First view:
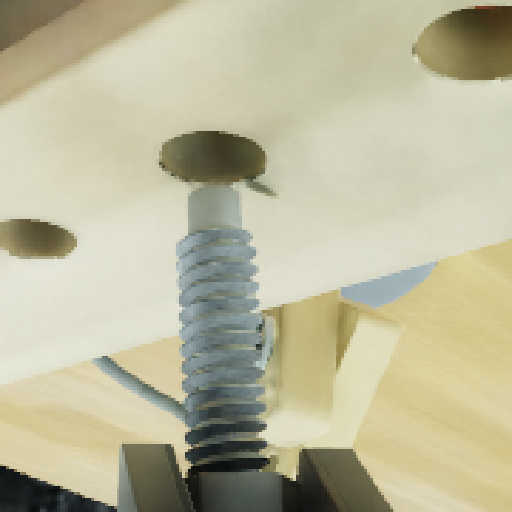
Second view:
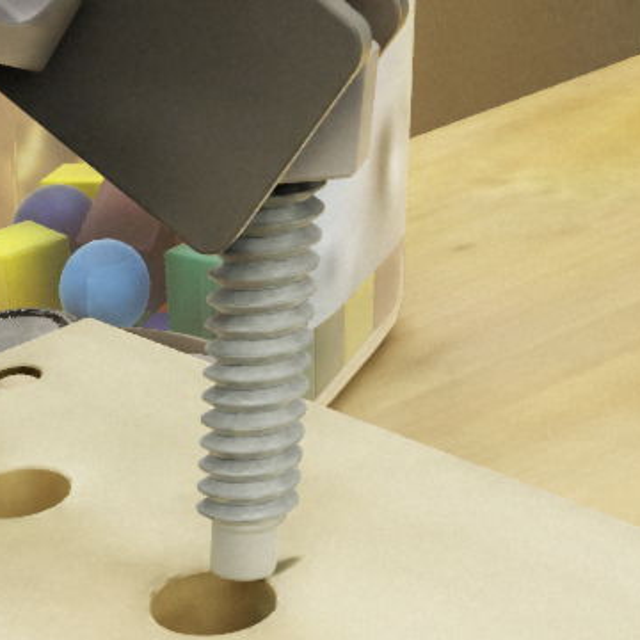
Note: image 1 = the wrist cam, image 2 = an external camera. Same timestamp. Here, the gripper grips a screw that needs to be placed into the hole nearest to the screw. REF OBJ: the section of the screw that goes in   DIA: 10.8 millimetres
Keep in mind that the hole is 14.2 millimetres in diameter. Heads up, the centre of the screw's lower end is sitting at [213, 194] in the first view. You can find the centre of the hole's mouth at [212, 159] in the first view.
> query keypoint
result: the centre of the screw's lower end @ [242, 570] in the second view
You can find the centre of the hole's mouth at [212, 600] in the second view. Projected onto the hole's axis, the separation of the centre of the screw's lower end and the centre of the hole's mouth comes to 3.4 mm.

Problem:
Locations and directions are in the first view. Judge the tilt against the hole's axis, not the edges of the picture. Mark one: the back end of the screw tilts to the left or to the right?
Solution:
right
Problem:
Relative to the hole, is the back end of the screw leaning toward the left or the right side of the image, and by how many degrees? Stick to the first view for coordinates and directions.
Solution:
Toward the right side, 8 degrees
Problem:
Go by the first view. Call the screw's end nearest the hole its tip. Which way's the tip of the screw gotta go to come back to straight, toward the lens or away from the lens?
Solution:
Away
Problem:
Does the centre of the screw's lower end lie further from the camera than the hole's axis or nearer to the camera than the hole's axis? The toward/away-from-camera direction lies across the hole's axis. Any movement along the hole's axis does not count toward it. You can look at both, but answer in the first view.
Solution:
Further
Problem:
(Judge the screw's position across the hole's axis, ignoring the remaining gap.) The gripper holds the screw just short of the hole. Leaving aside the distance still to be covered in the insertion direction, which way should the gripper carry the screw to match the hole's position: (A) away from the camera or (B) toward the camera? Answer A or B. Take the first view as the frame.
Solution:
B
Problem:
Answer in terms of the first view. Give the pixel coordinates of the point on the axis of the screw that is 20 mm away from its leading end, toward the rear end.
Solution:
[220, 332]
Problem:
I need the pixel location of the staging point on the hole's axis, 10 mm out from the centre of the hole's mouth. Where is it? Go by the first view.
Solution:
[205, 225]
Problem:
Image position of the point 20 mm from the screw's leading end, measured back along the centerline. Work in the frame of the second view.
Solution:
[255, 389]
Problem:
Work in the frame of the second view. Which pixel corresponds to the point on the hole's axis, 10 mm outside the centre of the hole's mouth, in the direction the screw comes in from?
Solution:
[208, 520]
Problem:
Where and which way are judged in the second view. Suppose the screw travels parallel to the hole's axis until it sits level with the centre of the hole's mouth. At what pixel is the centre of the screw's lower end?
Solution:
[243, 597]
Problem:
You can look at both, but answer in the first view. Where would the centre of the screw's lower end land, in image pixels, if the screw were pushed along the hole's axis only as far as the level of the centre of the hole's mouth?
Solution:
[215, 172]
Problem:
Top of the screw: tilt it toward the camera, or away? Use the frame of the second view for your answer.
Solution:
Toward
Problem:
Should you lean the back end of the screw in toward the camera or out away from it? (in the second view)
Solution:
toward
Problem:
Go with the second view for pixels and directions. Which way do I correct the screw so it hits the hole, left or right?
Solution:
left
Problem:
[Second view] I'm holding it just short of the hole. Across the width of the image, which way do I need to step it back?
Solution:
To the left.
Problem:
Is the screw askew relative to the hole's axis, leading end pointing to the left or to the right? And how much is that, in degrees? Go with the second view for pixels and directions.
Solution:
6 degrees left
